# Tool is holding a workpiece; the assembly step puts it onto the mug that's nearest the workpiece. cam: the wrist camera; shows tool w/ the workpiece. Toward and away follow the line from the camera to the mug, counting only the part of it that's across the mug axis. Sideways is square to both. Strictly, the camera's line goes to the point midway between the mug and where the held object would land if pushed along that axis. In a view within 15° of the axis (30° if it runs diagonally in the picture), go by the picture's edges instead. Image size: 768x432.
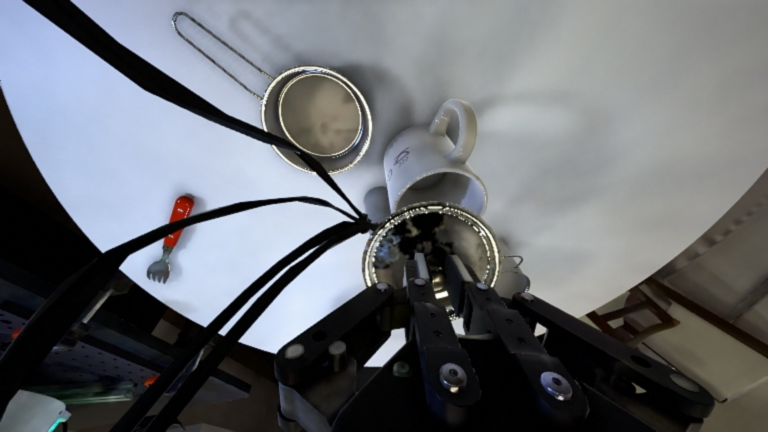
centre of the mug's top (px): (439, 211)
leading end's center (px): (430, 266)
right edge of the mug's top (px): (488, 195)
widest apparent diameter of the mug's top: 99 px
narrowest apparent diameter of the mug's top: 74 px
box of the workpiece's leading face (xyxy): [371, 210, 490, 314]
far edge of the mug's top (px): (449, 243)
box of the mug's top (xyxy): [392, 168, 488, 245]
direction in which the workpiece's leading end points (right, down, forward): [0.03, -0.32, 0.95]
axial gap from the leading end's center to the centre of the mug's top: 49.0 mm
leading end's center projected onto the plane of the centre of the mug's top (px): (417, 222)

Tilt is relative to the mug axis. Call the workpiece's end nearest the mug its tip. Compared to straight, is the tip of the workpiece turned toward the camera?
No
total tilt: 20.7°
